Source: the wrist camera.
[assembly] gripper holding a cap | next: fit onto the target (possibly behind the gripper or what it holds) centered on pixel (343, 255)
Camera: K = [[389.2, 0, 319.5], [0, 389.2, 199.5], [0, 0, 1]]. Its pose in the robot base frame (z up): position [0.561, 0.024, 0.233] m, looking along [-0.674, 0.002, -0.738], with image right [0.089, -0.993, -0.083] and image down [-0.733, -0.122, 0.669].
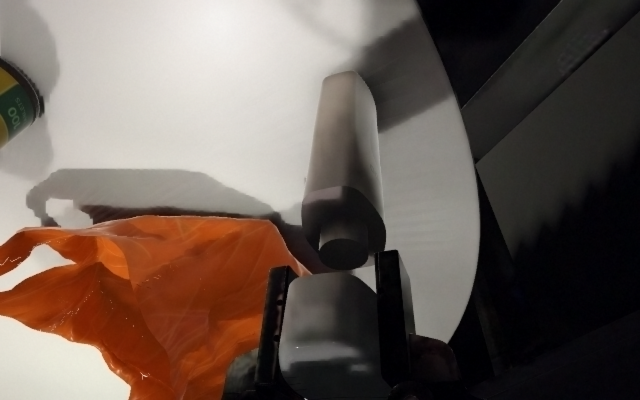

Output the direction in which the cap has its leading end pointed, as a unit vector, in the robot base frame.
[0.02, 0.00, -1.00]

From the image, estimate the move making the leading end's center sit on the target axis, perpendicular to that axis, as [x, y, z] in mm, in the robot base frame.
[1.6, 0.3, 0.0]

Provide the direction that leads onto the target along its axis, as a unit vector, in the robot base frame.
[0.00, 0.00, -1.00]

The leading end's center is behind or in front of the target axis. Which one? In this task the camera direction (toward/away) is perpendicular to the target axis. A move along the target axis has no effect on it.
behind

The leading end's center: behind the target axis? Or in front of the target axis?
behind

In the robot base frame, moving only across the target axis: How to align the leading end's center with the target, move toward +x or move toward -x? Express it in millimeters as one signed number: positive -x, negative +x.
-1.6

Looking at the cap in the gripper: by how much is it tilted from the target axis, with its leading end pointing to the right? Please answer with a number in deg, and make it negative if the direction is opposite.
0

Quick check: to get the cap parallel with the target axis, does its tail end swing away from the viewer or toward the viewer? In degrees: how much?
1 degree toward

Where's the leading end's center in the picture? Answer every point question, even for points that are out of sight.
(340, 315)

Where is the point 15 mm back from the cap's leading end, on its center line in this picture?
(337, 361)

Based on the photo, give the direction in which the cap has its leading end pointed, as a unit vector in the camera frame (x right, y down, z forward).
[0.09, -0.68, 0.73]

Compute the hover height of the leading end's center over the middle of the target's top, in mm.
23.3

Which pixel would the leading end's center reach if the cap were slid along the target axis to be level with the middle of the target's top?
(343, 258)
